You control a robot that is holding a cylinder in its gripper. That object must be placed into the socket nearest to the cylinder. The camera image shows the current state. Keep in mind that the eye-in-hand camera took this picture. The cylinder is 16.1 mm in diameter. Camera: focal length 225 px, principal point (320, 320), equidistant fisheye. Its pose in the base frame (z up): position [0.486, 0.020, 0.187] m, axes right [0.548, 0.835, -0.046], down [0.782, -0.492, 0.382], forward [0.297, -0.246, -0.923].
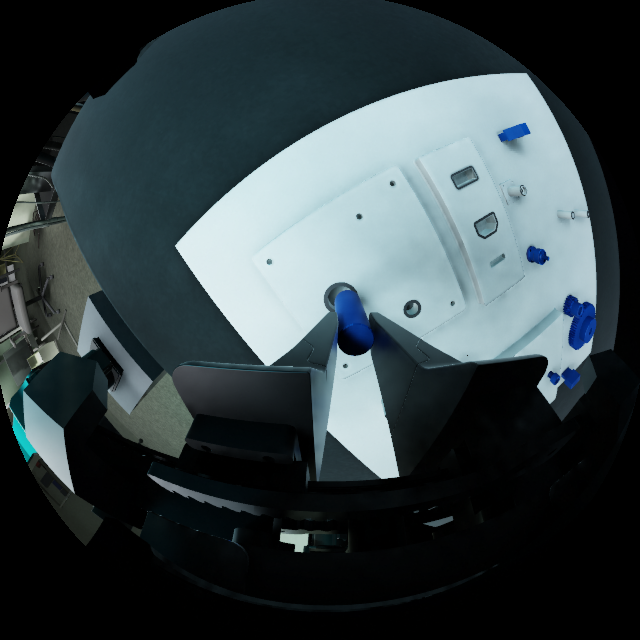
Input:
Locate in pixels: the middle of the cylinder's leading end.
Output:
(347, 302)
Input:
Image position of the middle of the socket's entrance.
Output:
(341, 299)
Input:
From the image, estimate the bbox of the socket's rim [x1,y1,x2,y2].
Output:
[327, 286, 354, 311]
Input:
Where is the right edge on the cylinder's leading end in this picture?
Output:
(360, 299)
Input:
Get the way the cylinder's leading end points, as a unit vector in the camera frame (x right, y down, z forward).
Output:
[0.04, -0.41, 0.91]
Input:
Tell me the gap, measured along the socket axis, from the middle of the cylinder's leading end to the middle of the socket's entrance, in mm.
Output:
3.4 mm
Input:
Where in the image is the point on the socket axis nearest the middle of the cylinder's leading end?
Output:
(341, 300)
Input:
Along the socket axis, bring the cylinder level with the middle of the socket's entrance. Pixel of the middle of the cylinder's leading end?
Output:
(347, 300)
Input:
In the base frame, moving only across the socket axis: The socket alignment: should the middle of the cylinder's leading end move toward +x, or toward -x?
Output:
-x
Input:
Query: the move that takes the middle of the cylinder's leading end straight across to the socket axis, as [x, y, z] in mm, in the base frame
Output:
[-2.7, -2.8, 0.0]
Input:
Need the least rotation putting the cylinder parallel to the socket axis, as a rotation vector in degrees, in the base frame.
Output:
[0, -2, 0]
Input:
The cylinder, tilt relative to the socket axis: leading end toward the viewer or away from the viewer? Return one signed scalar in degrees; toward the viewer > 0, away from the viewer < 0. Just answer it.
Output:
2
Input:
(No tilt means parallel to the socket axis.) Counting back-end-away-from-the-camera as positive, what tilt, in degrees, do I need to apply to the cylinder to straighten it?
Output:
-2 degrees
